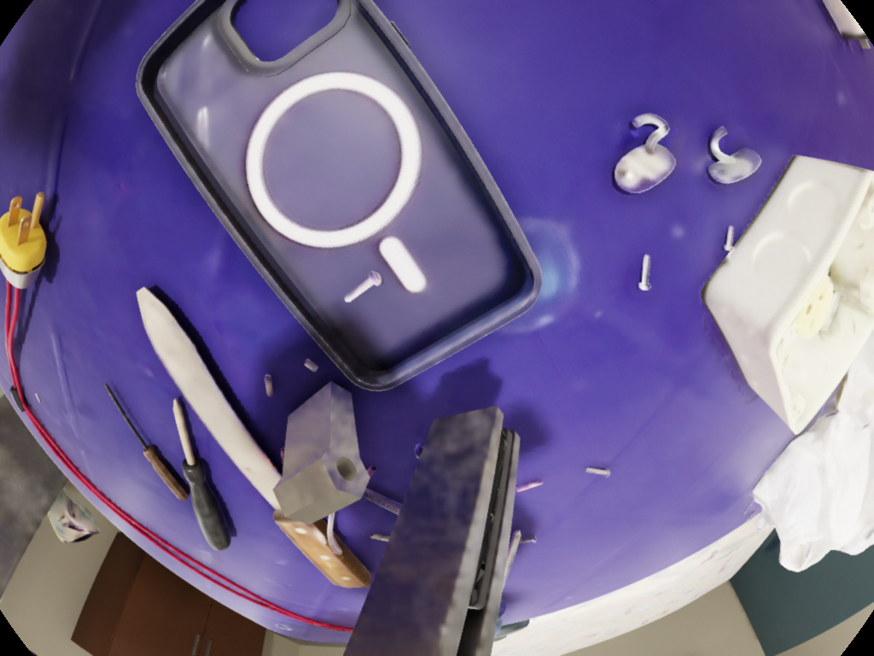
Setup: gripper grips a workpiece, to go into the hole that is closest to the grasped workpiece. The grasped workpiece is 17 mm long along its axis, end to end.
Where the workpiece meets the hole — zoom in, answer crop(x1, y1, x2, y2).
crop(320, 420, 470, 570)
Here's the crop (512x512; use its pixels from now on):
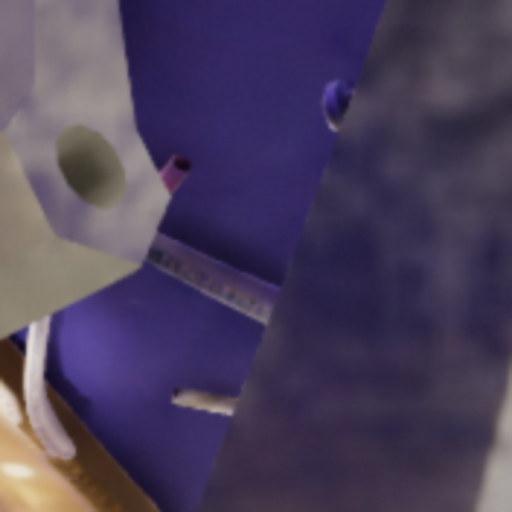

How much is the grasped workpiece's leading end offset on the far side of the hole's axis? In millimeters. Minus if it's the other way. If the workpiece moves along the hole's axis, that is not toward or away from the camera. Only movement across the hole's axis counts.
+0.6

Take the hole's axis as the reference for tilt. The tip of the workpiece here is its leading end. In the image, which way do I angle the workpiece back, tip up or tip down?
Tip down

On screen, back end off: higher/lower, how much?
Lower, 10°

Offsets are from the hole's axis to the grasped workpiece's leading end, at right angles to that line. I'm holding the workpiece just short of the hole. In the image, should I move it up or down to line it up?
up
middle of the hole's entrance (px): [91, 166]
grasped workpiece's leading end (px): [333, 112]
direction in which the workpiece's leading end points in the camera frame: [-0.84, 0.44, 0.31]
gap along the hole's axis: 25.8 mm
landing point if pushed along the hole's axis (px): [133, 227]
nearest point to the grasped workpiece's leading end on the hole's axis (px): [286, 44]
